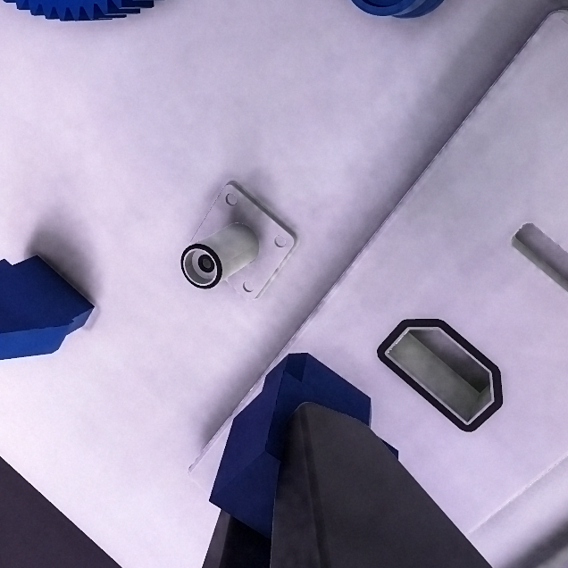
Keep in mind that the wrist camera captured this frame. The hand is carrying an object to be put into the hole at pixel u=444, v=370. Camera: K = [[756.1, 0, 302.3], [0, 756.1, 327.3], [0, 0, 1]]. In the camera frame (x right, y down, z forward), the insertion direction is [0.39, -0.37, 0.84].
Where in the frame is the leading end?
(323, 390)

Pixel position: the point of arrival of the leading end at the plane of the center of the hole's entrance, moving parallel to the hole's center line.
(368, 336)

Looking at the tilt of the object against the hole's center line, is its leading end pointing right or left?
left

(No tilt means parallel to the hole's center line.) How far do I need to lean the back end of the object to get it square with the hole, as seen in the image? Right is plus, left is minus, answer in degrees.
-16°

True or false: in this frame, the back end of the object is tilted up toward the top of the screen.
False

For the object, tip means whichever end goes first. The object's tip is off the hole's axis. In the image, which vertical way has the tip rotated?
Up

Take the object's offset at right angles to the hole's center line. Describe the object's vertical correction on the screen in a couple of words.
Move it down

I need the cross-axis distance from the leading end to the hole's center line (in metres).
0.0146 m
